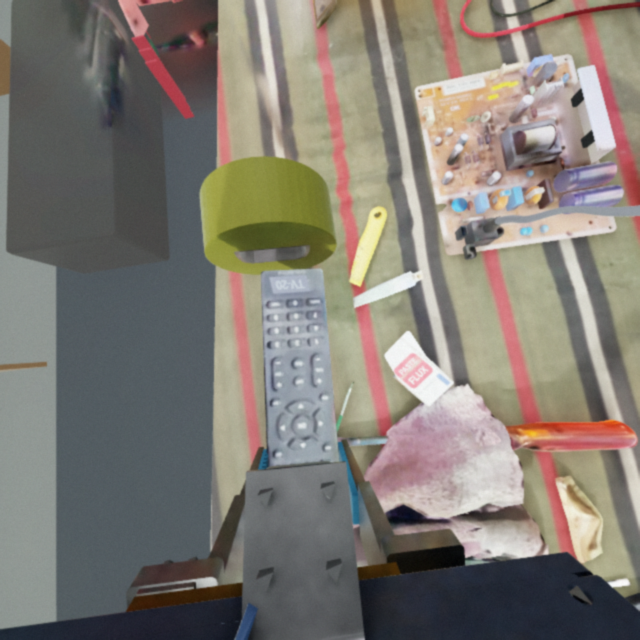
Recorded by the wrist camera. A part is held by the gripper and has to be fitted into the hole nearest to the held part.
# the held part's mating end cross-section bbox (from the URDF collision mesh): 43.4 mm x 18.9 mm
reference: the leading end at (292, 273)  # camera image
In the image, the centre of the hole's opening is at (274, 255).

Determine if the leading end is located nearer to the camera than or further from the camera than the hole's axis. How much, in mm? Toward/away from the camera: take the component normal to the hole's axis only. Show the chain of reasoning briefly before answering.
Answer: Leading end at (292, 273), hole at (274, 255)
Gap along the axis ≈ 17.6 mm
Pushed straight in, it lands at (289, 250)
Its miss has a component of 3.7 px nearer to the camera
Scale that way ≈ 0.53 px/mm
Offset = 3.7 / 0.53 = 7.0 mm
Final answer: 7.0 mm nearer

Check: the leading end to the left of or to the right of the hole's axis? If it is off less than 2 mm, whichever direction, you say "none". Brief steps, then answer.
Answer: Leading end at (292, 273), hole at (274, 255)
Gap along the axis ≈ 17.6 mm
Pushed straight in, it lands at (289, 250)
Its miss has a component of 15.7 px to the right
Scale that way ≈ 1.35 px/mm
Offset = 15.7 / 1.35 = 11.6 mm
Final answer: right

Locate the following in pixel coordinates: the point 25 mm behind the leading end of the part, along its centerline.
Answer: (294, 307)

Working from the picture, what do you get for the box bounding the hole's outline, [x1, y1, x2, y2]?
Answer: [239, 246, 305, 262]

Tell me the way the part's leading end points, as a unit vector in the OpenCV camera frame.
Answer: [-0.07, -0.99, 0.11]
